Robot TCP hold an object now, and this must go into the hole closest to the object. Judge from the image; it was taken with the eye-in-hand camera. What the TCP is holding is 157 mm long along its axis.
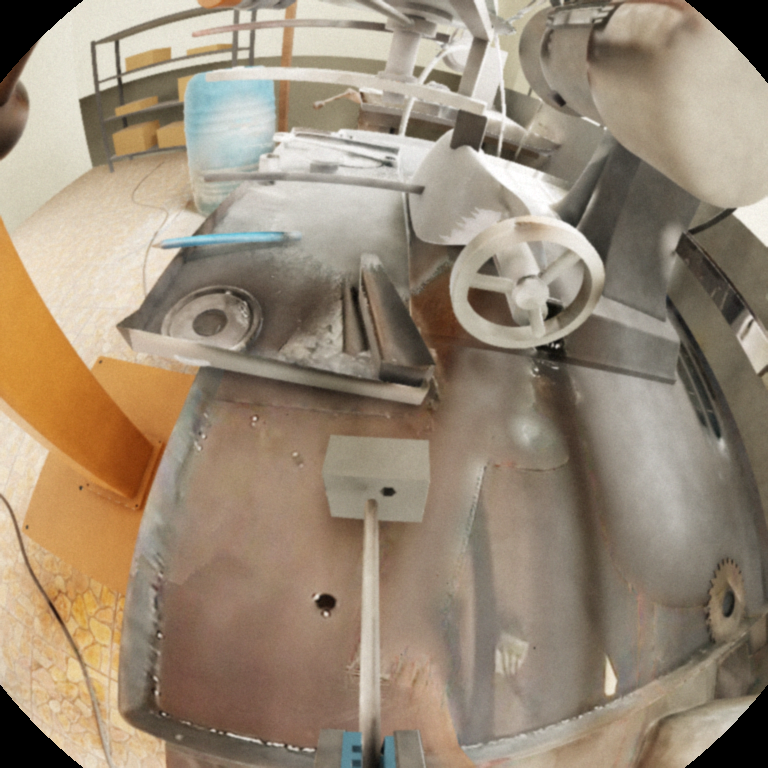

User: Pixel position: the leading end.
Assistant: [371, 503]
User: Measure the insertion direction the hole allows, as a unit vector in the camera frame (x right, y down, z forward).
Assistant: [0.07, -0.61, 0.79]
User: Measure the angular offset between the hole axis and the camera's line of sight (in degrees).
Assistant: 56°
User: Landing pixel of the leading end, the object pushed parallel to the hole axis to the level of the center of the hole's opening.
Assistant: [373, 486]
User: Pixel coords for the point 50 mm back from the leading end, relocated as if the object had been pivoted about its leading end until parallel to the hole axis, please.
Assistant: [358, 621]
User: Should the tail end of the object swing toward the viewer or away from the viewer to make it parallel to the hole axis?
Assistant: away
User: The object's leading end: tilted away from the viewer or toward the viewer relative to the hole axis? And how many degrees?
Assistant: away, 11°
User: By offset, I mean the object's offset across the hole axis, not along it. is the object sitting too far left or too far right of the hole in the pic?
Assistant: too far left
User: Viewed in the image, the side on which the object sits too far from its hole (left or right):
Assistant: Left
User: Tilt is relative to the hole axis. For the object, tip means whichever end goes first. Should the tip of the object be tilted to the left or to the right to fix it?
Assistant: The tip should be tilted to the right.
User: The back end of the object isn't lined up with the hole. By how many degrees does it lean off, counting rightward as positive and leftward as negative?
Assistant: +4°
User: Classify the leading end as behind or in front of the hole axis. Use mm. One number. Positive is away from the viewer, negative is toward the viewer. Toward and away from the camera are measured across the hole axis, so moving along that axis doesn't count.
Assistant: -3.2
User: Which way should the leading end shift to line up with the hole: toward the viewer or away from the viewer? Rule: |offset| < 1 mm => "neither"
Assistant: away
